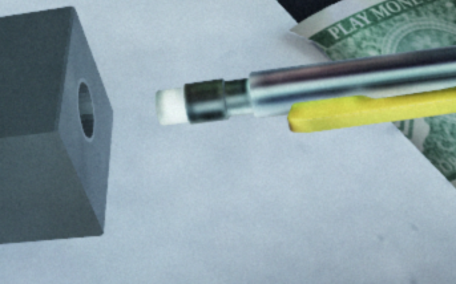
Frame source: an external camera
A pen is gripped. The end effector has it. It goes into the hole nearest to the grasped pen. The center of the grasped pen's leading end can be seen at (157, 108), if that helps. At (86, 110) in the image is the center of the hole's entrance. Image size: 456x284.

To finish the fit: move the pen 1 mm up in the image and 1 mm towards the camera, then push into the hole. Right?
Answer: Yes. It's already straight, so go ahead.
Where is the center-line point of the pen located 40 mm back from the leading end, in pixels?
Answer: (397, 77)
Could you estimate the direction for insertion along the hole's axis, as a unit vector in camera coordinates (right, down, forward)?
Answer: [-0.96, 0.12, 0.25]
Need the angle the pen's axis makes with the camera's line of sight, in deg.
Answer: 80°
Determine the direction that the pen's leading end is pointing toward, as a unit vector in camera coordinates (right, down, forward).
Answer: [-0.96, 0.13, 0.25]
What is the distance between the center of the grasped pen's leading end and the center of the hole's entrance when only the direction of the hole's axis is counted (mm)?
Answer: 13 mm
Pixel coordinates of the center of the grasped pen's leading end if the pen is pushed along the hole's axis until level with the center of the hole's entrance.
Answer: (89, 116)
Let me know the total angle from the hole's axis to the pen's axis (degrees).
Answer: 1°
